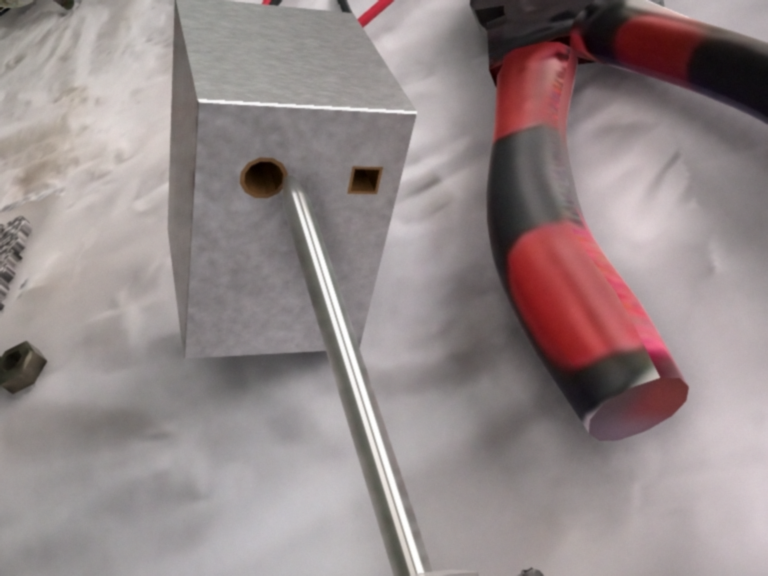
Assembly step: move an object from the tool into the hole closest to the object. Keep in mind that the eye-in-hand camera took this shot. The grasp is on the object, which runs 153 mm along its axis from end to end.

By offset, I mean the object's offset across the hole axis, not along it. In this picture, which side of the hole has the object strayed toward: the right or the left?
It has strayed toward the right.

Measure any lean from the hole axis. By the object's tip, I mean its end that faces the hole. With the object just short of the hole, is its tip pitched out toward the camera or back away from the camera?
Out toward the camera
